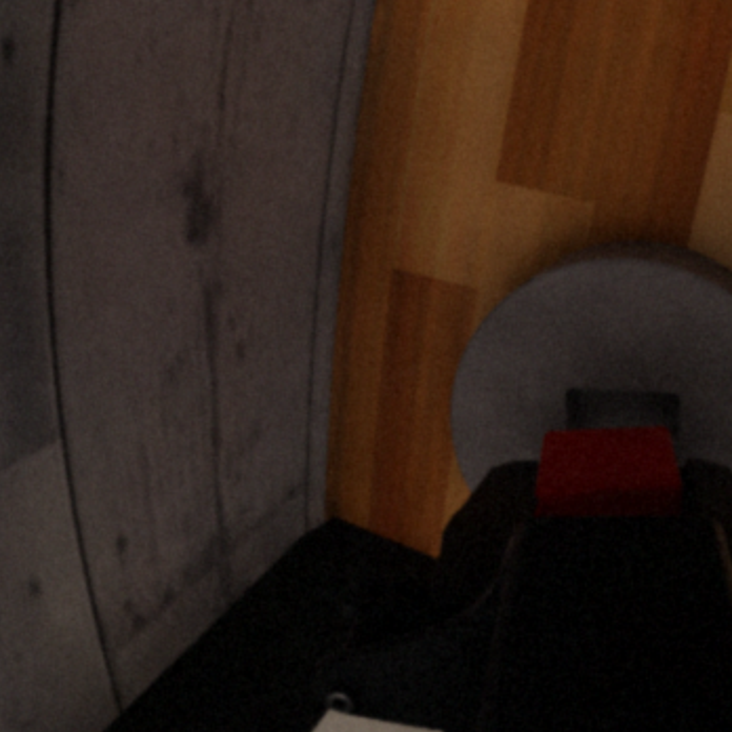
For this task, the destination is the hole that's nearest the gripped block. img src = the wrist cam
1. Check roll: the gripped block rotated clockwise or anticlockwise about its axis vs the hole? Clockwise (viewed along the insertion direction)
anticlockwise
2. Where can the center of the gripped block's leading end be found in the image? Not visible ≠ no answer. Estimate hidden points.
(608, 480)
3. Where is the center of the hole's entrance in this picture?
(622, 442)
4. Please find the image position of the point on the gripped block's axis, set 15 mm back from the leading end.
(609, 513)
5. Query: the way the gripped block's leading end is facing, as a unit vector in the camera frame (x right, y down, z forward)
[0.09, -0.40, 0.91]
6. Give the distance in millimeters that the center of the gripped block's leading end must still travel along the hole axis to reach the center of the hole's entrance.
22 mm
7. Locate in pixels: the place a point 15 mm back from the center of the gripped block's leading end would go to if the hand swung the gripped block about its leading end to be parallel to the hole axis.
(597, 510)
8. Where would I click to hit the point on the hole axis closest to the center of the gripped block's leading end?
(608, 478)
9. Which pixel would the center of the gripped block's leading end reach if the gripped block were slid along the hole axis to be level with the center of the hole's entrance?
(623, 443)
